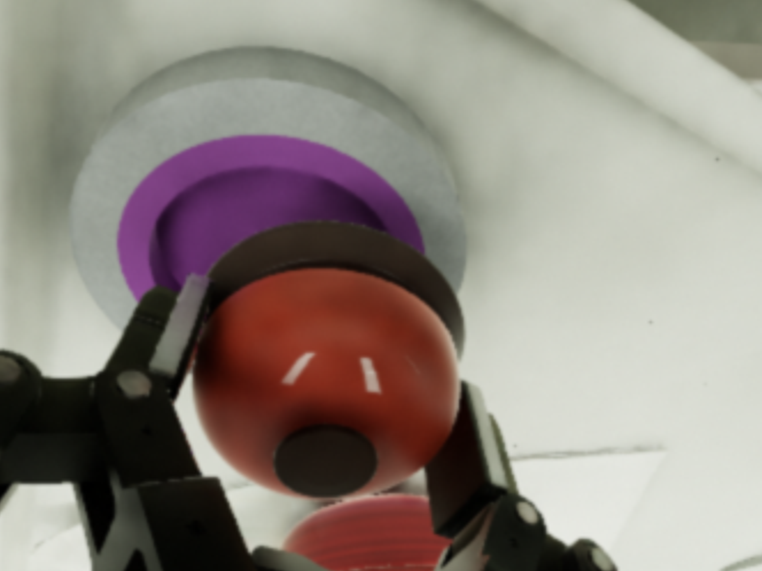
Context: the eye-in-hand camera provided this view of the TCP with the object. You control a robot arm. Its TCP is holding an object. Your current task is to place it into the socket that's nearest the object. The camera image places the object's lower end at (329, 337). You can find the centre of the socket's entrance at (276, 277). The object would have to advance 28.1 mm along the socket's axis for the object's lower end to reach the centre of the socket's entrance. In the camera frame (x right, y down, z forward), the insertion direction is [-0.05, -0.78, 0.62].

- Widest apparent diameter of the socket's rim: 250 px
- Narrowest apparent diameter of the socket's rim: 188 px
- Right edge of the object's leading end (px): (460, 347)
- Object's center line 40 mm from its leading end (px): (321, 454)
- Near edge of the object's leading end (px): (339, 216)
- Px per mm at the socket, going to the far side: 2.5
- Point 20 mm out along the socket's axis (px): (273, 324)
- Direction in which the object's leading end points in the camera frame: [0.00, -0.70, 0.72]
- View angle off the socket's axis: 41°
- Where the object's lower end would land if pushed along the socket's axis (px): (328, 269)

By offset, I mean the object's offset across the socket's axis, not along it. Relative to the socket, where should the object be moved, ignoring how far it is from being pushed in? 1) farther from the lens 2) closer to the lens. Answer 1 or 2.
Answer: 1

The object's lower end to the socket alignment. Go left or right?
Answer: Left

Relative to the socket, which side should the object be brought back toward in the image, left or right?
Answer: Left

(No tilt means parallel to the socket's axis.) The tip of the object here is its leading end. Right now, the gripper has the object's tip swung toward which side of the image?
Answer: Right

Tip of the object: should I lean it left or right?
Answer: Left.

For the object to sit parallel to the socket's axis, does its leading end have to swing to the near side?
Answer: Yes
